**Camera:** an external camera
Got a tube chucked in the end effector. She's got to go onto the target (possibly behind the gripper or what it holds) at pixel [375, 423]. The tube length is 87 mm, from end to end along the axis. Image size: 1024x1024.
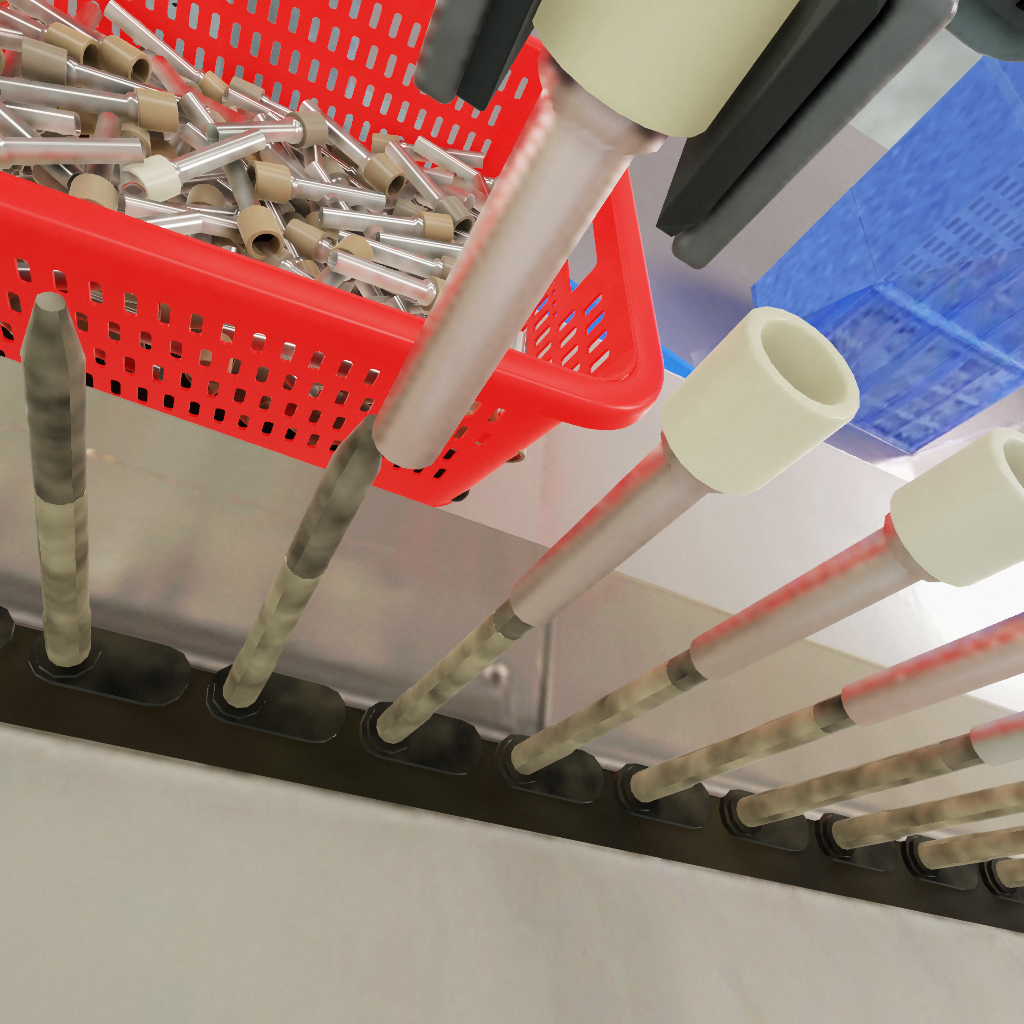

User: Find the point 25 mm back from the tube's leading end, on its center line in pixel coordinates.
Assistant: (464, 338)
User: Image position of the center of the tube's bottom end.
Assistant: (406, 439)
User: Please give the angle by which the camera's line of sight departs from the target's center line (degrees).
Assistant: 41
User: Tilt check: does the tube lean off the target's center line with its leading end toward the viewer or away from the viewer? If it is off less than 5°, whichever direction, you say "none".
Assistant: none
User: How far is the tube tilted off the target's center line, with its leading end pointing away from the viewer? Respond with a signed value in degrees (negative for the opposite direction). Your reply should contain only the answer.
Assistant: -1
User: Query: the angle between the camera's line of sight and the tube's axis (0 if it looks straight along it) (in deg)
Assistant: 42
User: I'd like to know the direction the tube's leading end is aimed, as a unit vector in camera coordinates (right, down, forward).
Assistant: [-0.44, 0.51, 0.74]
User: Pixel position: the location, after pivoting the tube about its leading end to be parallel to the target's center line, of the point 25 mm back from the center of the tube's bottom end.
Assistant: (463, 339)
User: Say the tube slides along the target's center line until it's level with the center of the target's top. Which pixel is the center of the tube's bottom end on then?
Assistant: (402, 446)
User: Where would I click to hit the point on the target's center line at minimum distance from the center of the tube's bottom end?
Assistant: (379, 416)
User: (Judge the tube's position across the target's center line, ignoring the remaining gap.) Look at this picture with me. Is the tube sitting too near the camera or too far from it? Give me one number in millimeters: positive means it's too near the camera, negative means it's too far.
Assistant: +1.7 mm
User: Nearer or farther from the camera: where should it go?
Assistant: farther
